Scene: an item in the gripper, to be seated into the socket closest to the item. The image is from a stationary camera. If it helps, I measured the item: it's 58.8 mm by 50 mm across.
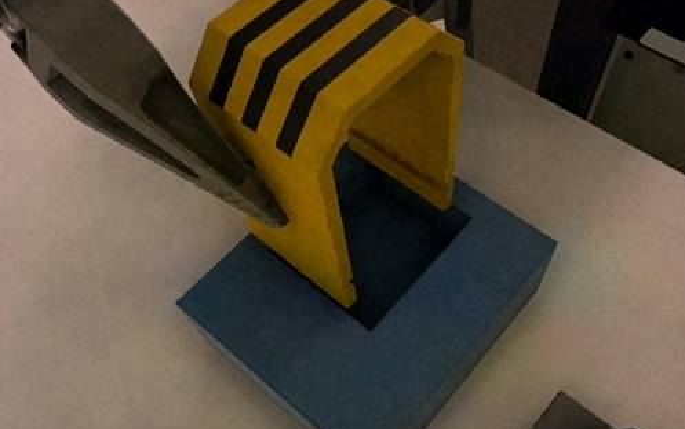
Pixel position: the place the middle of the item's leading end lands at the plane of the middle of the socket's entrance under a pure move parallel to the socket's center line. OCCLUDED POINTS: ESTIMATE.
(353,222)

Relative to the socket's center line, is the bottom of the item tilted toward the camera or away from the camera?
toward

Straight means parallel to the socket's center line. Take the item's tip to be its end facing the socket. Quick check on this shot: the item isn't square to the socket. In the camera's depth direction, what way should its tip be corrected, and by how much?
Away from the camera, 2°

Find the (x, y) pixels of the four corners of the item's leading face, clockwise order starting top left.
(252,233), (356,140), (452,203), (347,309)

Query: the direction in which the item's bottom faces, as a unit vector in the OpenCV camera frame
[0.06, 0.49, 0.87]

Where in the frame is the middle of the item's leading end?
(352,218)

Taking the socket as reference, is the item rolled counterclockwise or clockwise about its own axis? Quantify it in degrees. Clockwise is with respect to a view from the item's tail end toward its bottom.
clockwise, 1 degree

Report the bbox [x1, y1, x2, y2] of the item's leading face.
[252, 140, 452, 309]

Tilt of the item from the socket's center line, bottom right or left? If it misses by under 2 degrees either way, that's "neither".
neither

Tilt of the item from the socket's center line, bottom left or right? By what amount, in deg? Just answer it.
0 degrees

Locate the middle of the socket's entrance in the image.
(370,234)

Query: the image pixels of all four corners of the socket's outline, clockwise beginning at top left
(267,250), (371,150), (473,217), (370,331)

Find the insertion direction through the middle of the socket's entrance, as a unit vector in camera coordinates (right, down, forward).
[0.05, 0.45, 0.89]

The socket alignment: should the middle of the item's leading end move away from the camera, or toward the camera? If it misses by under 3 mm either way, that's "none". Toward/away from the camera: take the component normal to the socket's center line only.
toward

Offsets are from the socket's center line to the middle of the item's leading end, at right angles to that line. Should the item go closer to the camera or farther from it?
Closer

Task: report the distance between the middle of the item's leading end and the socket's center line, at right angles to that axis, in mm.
8.9 mm
